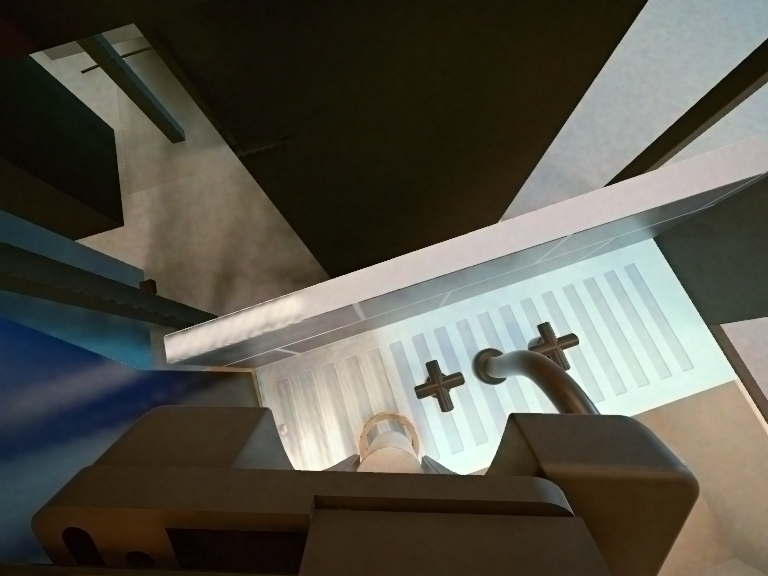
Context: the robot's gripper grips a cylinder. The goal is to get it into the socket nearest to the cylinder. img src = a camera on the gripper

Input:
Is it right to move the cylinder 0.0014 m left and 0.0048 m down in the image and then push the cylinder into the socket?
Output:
Not yet. That move goes the wrong way. Swing the cylinder's rear end 5° down in the image, pivoting on its leading end. Move the cylinder 0.0014 m left and 0.0048 m up in the image. Then slide it straight in.
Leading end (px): (391, 455)
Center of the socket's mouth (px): (389, 445)
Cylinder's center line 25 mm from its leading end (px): (391, 461)
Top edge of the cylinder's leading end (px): (391, 430)
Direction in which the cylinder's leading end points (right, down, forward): [0.02, 0.35, 0.94]
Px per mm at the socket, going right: 1.5
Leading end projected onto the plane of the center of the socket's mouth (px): (391, 453)
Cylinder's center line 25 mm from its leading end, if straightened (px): (390, 466)
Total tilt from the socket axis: 5°
